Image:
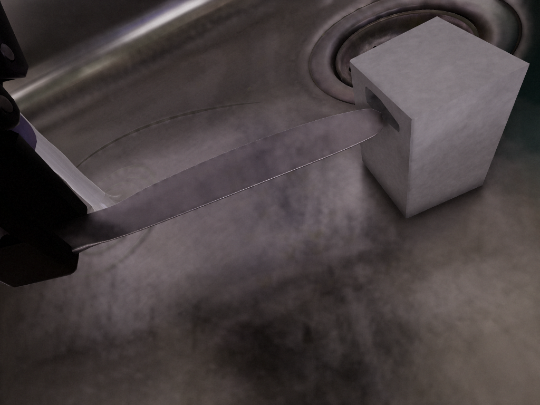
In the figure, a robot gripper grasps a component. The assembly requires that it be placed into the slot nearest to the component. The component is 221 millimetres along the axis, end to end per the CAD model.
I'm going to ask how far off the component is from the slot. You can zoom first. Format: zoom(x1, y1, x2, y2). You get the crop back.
zoom(260, 20, 490, 250)
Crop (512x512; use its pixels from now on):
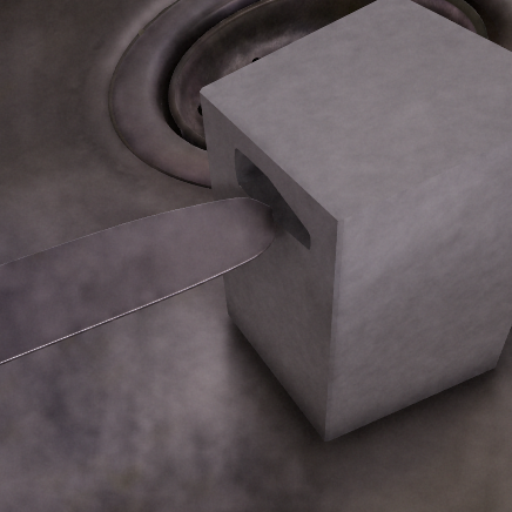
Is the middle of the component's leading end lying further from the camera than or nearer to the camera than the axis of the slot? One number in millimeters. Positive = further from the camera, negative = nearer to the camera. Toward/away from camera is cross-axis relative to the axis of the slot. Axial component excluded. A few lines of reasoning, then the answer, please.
Leading end at [273, 212], slot at [270, 199]
Gap along the axis ≈ 0.4 mm
Pushed straight in, it lands at [276, 210]
Its miss has a component of 1.8 px nearer to the camera
Scale that way ≈ 2.87 px/mm
Offset = 1.8 / 2.87 = 0.6 mm
=> -0.6
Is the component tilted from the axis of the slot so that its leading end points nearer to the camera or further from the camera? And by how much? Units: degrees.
nearer, 1°
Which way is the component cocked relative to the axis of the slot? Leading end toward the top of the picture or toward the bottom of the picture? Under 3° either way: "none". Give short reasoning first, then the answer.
Leading end at [273, 212]
30 mm back along its center line: [66, 293]
If it were straight, that would be at [73, 308]
The difference has a component of 16.5 px toward the top of the picture
At about 7.19 px/mm, that's 16.5 / 7.19 = 2.3 mm
Its tail end leans asin(2.3 / 30) = 4° that way, so its leading end points toward the bottom of the picture
=> down
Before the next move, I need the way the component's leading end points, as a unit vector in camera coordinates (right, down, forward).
[0.93, -0.35, -0.10]
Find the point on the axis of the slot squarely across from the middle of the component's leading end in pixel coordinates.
[267, 200]
